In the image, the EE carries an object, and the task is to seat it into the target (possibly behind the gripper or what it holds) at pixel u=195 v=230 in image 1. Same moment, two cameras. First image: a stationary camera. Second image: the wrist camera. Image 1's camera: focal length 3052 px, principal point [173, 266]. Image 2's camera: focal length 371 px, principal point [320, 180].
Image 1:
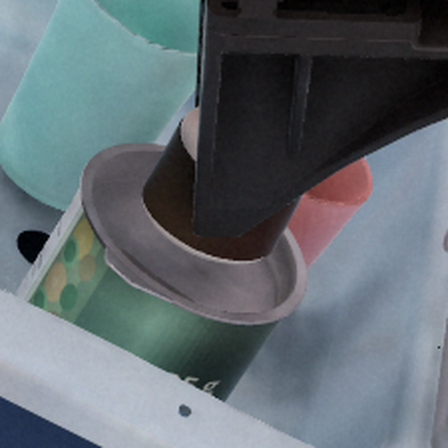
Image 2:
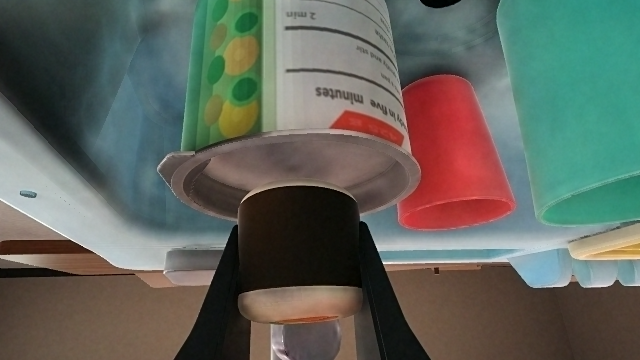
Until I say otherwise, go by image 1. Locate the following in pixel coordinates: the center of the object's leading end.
[202, 230]
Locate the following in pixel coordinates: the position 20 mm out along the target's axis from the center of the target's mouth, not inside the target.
[230, 175]
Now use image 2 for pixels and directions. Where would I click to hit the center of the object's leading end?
[298, 197]
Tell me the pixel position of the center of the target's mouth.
[299, 192]
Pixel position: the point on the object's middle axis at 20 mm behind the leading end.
[301, 268]
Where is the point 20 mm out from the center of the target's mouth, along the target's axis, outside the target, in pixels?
[301, 264]
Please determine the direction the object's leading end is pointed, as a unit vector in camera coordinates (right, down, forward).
[-0.06, -0.91, 0.42]
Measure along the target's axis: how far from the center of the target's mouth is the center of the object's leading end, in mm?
0.9 mm
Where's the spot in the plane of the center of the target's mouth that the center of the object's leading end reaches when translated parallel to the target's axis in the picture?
[298, 194]
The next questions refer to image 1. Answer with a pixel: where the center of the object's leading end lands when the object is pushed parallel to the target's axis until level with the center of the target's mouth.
[200, 232]
